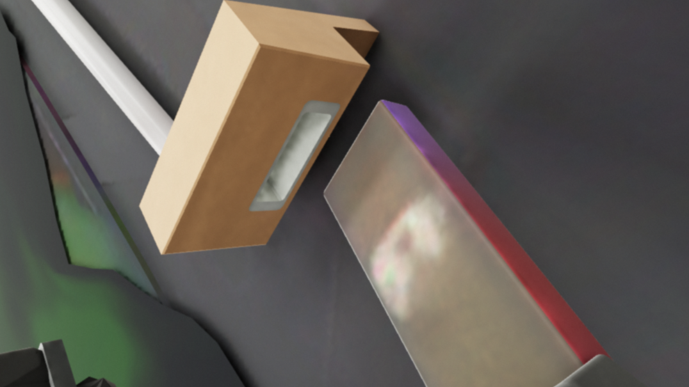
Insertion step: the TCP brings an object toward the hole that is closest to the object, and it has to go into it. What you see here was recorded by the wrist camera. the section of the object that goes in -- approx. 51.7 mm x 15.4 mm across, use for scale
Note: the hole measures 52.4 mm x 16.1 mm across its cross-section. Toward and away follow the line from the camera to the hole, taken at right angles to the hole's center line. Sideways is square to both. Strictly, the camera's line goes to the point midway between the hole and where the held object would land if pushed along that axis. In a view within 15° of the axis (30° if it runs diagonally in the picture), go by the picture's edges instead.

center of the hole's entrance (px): (292, 159)
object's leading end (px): (362, 150)
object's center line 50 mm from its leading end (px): (418, 236)
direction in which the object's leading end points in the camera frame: [-0.36, -0.64, 0.68]
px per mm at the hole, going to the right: 2.2
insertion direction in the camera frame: [-0.50, -0.66, 0.56]
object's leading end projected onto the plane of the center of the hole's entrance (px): (336, 118)

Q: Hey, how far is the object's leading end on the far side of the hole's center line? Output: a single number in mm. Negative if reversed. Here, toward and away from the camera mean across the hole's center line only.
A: -4.8

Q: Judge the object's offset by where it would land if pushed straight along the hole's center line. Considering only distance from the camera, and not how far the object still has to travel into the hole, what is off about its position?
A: It is too close to the camera

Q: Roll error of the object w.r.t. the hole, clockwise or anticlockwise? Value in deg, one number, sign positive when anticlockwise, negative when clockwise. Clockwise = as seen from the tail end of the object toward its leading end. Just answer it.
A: 0

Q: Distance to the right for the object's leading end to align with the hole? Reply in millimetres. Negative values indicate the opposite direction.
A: -26.6

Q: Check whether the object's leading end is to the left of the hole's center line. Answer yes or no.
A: no

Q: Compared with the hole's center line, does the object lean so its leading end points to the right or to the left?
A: right

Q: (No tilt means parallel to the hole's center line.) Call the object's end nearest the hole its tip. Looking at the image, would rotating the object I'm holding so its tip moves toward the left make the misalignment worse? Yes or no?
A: No

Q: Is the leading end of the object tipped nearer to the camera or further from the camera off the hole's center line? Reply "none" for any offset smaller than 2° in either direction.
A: further

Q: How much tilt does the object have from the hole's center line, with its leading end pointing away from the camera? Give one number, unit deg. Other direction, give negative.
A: +9
